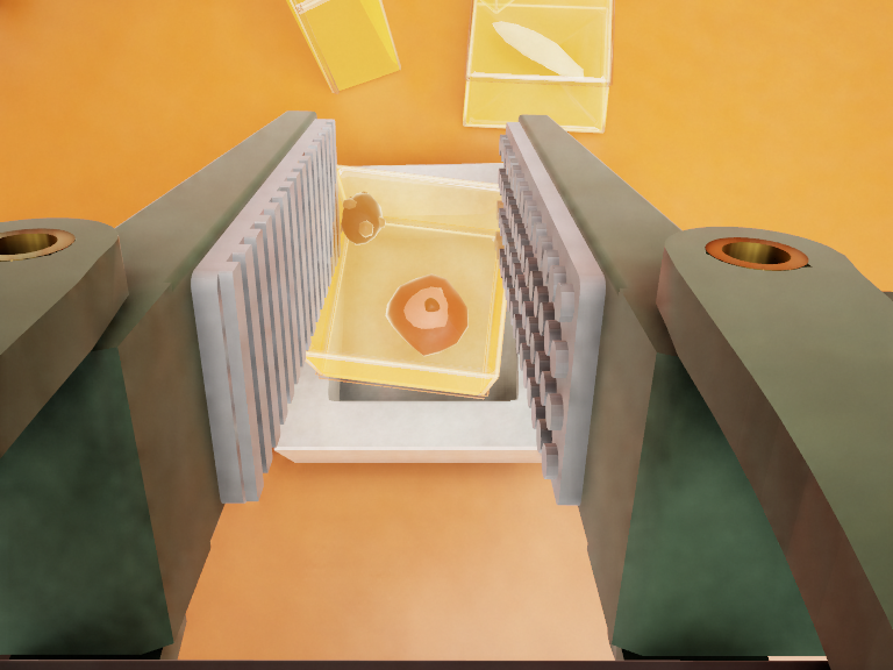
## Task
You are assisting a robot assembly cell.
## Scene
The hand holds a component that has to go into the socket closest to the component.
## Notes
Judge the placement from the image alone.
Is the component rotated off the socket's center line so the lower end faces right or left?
Left
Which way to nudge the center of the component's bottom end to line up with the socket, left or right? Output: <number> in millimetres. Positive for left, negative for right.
-1.7
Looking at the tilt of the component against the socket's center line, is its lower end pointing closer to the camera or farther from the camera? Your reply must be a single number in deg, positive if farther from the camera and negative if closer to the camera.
0
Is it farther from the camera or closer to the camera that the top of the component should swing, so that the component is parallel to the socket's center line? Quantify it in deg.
0 degrees
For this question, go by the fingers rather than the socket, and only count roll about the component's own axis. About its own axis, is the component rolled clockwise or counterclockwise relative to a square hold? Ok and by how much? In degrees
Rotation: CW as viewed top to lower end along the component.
7 degrees clockwise
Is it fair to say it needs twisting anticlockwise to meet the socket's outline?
Yes
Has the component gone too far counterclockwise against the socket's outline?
No
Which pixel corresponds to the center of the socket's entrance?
(424, 304)
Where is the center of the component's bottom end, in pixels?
(414, 304)
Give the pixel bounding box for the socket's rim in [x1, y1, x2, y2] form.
[327, 213, 519, 401]
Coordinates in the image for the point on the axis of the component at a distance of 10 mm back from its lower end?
(412, 280)
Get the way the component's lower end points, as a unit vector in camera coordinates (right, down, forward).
[-0.02, 0.33, 0.94]
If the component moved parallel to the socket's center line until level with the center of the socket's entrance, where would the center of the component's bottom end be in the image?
(415, 309)
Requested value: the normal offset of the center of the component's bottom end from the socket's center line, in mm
1.8
